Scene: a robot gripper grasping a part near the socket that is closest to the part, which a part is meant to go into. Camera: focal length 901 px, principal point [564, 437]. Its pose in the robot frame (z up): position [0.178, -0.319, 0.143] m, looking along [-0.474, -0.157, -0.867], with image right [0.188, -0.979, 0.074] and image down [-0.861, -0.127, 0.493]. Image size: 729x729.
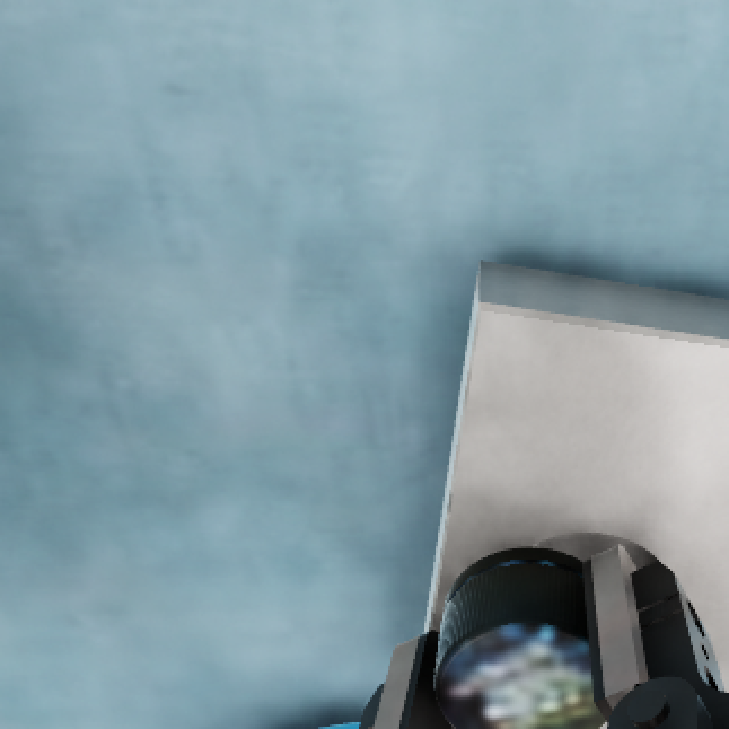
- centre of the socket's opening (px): [584, 608]
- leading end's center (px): [529, 614]
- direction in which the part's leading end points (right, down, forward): [-0.06, -0.49, 0.87]
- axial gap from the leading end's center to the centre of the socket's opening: 0.5 mm
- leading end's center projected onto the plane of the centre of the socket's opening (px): [529, 612]
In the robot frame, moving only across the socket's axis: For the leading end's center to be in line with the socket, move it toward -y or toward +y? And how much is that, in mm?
9.5 mm -y
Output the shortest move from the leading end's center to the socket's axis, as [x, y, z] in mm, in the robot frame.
[2.3, -9.5, 0.0]
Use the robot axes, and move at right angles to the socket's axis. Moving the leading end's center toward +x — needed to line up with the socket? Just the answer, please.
yes
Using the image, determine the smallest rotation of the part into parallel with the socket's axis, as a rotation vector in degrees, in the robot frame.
[1, 0, 0]
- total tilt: 1°
